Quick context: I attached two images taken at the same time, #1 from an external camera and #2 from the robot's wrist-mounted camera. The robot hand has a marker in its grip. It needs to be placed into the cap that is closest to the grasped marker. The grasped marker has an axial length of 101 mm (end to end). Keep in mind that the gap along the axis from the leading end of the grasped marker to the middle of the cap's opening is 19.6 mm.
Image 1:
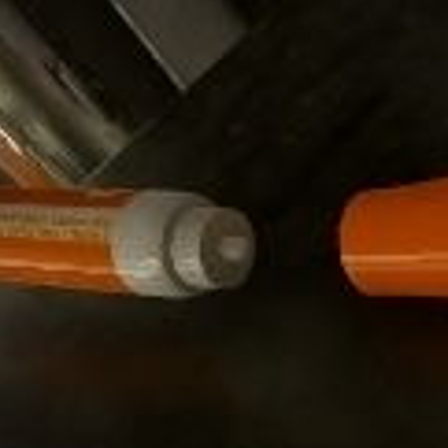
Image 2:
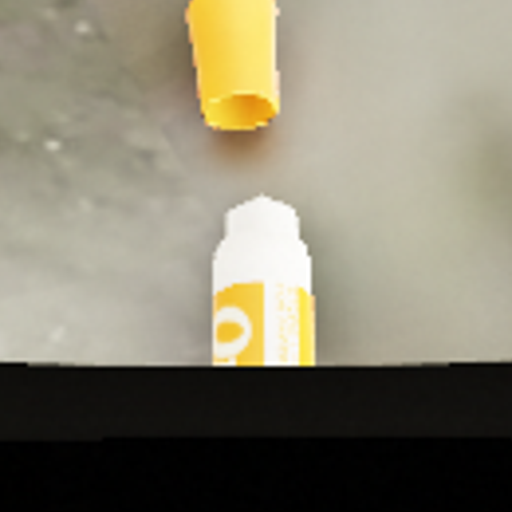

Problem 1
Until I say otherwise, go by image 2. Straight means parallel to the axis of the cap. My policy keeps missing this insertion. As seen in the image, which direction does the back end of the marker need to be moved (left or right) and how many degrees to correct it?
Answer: Right, 4 degrees
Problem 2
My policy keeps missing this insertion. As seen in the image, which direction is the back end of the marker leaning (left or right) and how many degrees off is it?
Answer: Left, 4 degrees
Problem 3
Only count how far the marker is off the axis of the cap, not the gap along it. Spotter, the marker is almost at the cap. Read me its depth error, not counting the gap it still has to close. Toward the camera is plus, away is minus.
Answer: +3 mm
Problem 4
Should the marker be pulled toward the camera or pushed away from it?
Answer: pushed
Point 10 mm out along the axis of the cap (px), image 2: [243, 157]
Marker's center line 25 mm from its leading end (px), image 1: [130, 242]
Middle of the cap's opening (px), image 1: [370, 243]
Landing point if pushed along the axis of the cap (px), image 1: [355, 242]
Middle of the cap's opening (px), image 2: [239, 111]
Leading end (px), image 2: [261, 196]
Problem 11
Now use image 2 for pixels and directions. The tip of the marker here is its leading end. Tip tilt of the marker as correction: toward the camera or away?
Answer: As correction, the tip should be tilted 5° toward the camera.
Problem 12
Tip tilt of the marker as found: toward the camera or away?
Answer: As found, the tip is tilted 5° away from the camera.
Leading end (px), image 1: [248, 250]
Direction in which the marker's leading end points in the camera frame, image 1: [0.88, 0.06, -0.48]
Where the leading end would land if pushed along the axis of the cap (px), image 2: [252, 103]
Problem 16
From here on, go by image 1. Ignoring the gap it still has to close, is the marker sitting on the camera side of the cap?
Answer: Yes
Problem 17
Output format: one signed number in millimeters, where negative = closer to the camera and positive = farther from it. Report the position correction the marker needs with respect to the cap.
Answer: 4
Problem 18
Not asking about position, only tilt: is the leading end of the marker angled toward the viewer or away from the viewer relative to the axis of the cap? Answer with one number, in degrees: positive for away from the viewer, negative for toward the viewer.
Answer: +1
